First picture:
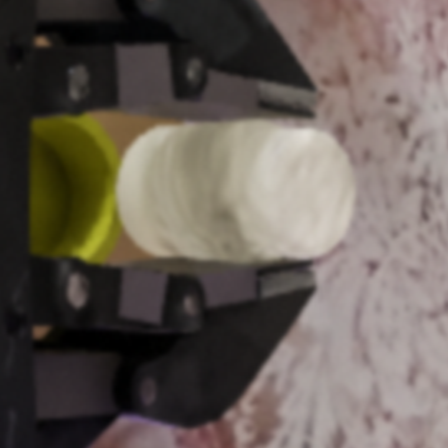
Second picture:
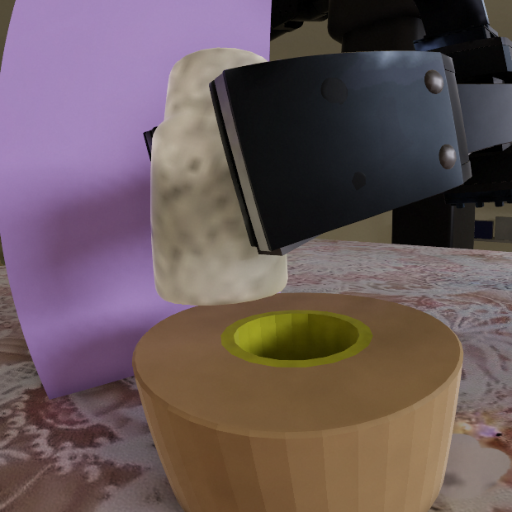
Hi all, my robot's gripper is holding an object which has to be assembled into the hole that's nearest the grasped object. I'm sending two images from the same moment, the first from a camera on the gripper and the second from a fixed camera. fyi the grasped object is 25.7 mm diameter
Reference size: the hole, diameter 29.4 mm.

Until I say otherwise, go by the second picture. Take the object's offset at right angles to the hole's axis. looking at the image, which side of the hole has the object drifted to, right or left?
left
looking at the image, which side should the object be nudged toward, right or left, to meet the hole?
right
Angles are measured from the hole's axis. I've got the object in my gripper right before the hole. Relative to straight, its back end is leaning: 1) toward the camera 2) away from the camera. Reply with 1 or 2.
2
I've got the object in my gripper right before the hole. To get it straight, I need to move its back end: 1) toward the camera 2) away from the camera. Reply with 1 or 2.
1
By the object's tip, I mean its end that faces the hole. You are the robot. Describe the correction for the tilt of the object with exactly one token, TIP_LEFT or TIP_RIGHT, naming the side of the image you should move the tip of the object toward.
TIP_LEFT
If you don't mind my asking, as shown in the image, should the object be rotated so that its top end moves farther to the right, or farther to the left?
Its top end should move 2° farther to the right.
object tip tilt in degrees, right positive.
2
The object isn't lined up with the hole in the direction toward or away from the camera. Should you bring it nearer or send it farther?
Farther
